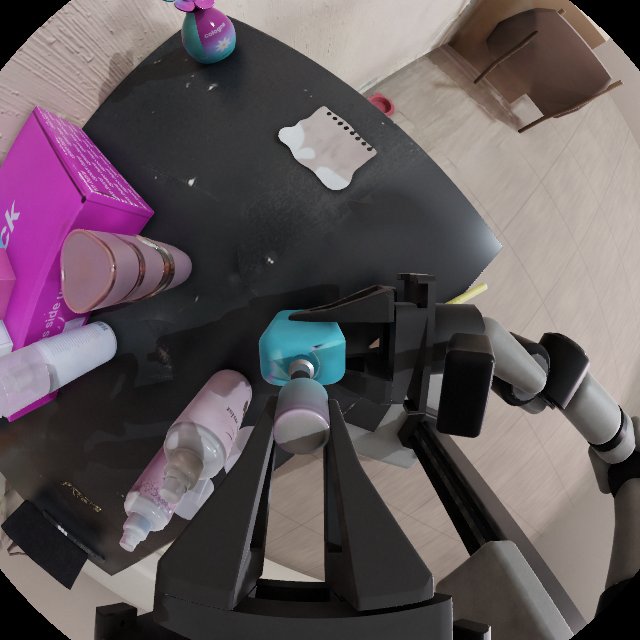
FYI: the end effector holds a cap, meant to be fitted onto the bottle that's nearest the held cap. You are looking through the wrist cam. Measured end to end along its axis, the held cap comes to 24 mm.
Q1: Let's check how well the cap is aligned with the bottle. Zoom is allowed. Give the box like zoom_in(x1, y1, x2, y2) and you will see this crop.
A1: zoom_in(250, 340, 350, 440)
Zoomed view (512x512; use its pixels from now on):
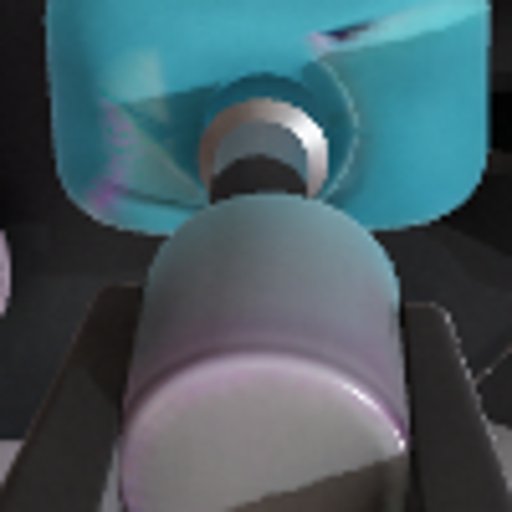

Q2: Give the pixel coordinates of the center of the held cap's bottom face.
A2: x=272, y=305

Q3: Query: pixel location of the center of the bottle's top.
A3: x=259, y=201

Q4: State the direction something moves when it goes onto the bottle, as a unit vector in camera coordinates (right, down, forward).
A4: [-0.04, -0.19, 0.98]

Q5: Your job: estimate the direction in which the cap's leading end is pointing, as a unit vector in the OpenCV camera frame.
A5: [-0.02, -0.25, 0.97]

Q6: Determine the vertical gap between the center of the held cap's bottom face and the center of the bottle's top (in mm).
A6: 24

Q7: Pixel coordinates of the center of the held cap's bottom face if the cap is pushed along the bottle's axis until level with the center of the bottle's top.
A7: x=276, y=195

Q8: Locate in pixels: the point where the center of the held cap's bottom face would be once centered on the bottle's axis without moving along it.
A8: x=252, y=313

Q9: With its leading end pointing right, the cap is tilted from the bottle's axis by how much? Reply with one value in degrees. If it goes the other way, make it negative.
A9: 1

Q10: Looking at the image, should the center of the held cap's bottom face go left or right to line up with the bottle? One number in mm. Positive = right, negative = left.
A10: -2

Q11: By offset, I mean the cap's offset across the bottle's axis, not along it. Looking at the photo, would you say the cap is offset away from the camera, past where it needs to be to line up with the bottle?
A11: No

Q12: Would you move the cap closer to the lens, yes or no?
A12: No

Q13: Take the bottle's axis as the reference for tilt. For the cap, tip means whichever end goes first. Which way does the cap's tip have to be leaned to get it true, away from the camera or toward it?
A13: Away

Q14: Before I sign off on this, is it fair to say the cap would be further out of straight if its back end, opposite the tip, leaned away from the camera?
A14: Yes
